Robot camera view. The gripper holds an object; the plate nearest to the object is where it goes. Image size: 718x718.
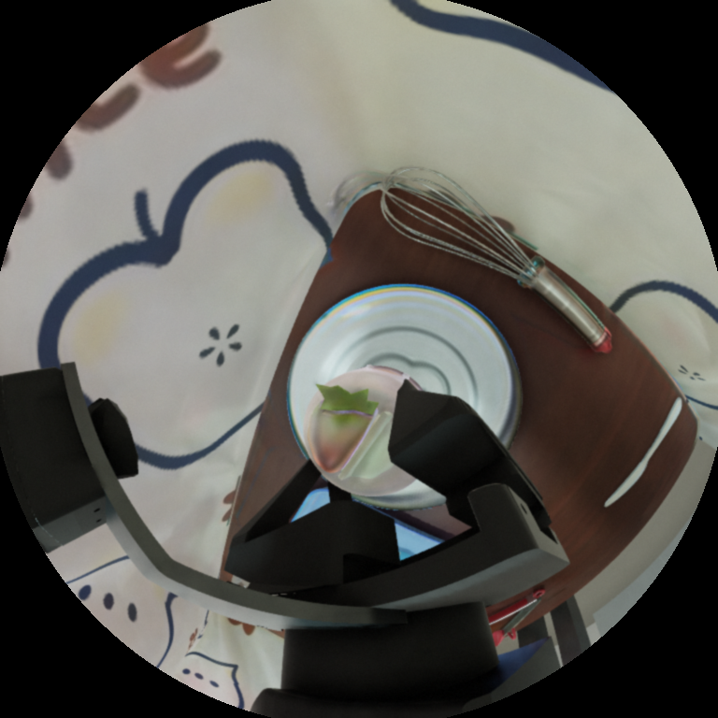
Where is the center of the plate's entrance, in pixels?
(400, 414)
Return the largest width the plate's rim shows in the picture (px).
231 px
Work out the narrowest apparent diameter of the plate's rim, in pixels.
221 px
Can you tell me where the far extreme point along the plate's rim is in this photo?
(365, 502)
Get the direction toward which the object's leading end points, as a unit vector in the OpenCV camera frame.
[0.28, -0.09, 0.96]
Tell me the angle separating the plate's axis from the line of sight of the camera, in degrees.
20 degrees
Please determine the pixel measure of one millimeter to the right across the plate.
1.2
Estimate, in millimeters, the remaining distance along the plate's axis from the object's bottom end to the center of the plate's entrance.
52 mm
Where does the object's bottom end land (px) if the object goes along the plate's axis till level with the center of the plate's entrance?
(388, 396)
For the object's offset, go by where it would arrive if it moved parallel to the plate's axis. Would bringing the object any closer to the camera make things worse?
Yes
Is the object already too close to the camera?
Yes
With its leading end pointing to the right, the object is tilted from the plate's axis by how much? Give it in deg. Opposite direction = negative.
3
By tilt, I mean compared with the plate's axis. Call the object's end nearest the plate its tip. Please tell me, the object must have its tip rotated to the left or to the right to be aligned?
To the left.
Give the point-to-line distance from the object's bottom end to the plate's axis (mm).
17 mm
